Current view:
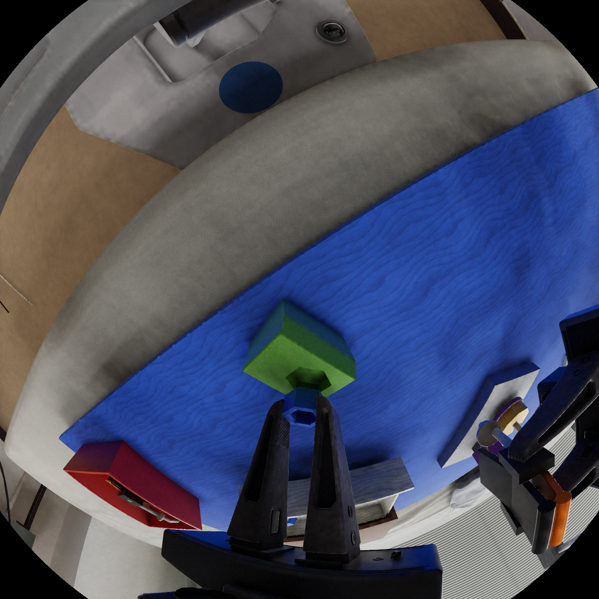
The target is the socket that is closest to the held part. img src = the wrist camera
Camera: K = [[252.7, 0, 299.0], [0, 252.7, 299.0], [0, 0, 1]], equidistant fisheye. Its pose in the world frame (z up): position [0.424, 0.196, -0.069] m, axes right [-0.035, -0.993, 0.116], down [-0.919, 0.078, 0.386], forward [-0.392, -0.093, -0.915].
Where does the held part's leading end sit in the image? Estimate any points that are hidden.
(305, 398)
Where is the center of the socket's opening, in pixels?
(308, 381)
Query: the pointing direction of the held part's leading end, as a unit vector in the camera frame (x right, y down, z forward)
[0.13, -0.56, 0.82]
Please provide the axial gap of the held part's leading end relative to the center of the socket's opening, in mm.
7.1 mm
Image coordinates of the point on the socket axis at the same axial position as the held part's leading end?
(307, 392)
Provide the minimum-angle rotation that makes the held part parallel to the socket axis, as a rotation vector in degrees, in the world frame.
[0, 0, 0]
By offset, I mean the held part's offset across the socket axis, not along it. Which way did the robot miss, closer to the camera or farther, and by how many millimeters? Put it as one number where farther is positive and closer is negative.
+6.5 mm
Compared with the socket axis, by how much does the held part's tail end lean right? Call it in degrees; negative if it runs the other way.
0
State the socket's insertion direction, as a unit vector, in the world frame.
[0.19, -0.25, -0.95]
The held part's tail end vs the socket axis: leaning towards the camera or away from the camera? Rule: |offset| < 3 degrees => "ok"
ok
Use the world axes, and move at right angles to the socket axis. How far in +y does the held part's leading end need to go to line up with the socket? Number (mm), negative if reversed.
-0.5
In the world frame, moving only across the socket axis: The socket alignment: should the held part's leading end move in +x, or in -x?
+x
